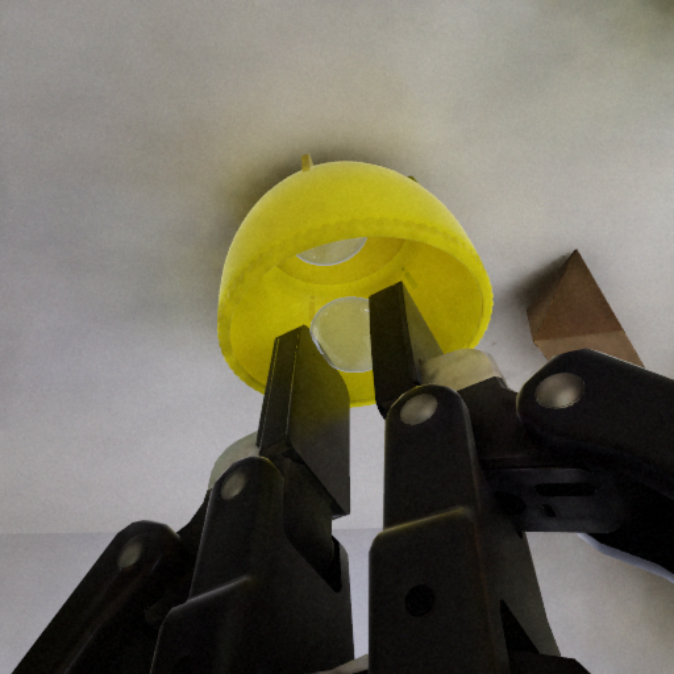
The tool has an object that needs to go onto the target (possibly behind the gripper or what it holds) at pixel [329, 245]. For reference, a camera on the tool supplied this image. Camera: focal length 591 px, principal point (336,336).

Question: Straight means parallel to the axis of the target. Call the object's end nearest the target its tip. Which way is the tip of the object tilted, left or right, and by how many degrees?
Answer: Right, 3 degrees
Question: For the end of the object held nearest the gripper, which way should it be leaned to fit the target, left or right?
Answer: right
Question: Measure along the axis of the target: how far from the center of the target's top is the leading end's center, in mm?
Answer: 19.0 mm
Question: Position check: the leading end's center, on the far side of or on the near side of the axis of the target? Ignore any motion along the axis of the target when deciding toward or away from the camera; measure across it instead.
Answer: Far side
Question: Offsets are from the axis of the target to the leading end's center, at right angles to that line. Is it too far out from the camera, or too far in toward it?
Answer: Too far out from the camera, 8.4 mm.
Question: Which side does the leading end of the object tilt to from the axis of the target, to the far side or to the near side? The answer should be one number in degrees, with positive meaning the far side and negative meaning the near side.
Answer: 12
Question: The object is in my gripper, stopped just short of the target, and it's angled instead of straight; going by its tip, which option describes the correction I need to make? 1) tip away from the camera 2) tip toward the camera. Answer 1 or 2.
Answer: 2
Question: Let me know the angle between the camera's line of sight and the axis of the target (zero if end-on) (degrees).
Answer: 42 degrees
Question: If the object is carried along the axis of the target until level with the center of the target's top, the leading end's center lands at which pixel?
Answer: (340,269)
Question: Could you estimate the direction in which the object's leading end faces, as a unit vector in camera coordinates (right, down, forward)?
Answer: [-0.05, -0.63, 0.78]
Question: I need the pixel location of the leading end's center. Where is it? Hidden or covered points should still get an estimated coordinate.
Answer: (352,328)
